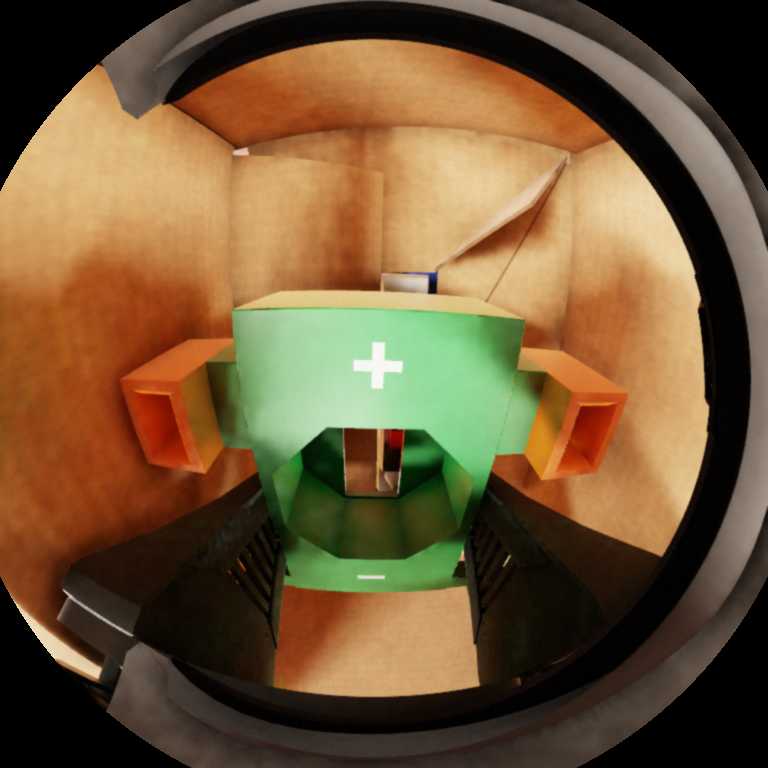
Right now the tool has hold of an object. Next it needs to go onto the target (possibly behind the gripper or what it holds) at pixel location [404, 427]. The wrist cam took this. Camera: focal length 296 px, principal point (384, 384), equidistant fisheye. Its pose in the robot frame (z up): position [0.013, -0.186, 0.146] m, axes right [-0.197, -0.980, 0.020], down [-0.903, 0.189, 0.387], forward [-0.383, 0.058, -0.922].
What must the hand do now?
Shift the object 11.0 mm right and 2.5 mm to the near side. Then slide it straight on.

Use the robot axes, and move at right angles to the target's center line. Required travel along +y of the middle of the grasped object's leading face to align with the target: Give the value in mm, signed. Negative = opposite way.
-11.3

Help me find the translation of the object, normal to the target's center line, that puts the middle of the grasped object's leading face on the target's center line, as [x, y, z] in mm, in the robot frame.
[1.0, -11.3, 0.0]

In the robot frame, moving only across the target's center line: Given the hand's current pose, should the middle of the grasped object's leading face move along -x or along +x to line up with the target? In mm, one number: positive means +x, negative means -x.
1.0

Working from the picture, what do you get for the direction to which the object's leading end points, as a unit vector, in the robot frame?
[0.02, 0.01, -1.00]

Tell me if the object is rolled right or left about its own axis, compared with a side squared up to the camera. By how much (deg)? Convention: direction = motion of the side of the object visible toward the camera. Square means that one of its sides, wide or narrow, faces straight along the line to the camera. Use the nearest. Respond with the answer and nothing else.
1 deg right
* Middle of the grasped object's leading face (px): (373, 440)
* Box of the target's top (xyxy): [380, 370, 431, 472]
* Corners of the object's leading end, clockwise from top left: (279, 291), (476, 298), (434, 529), (306, 527)
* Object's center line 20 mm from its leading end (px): (373, 478)
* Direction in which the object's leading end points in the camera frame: [-0.03, -0.40, 0.92]
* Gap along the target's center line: 3.4 mm
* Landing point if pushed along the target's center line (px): (373, 435)
